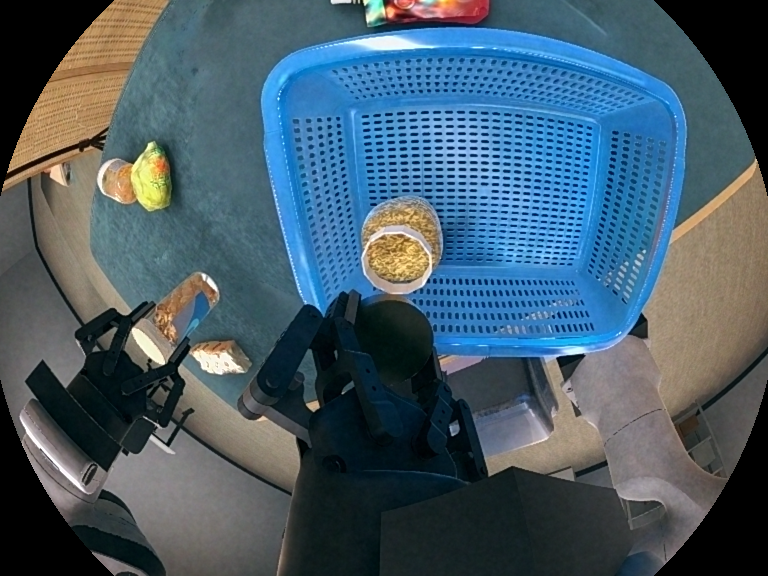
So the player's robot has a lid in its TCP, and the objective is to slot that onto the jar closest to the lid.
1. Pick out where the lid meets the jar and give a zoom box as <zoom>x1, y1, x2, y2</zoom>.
<zoom>280, 140, 520, 380</zoom>
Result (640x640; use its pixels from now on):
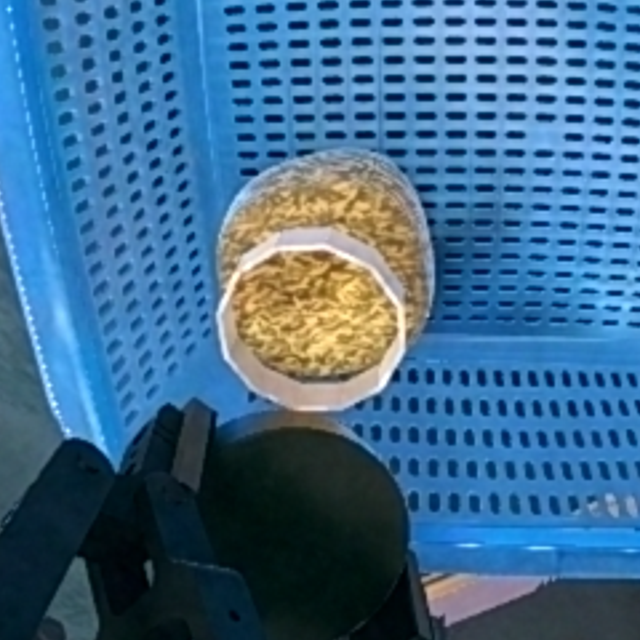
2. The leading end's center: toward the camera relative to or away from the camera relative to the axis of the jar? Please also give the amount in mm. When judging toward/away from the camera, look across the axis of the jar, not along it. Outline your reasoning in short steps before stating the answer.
Leading end at [275, 523], jar at [309, 333]
Gap along the axis ≈ 50.9 mm
Pushed straight on, it lands at [301, 415]
Its miss has a component of 82.3 px away from the camera
Scale that way ≈ 2.72 px/mm
Offset = 82.3 / 2.72 = 30.3 mm
Final answer: Away, 30.3 mm
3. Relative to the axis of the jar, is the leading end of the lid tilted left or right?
Left
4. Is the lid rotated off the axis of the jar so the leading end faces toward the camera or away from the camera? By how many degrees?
Away, 22 deg
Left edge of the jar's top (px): [217, 310]
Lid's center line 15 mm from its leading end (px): [286, 548]
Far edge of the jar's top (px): [291, 409]
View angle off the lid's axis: 27 deg
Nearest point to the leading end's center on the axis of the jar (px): [283, 432]
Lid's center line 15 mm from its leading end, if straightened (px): [265, 563]
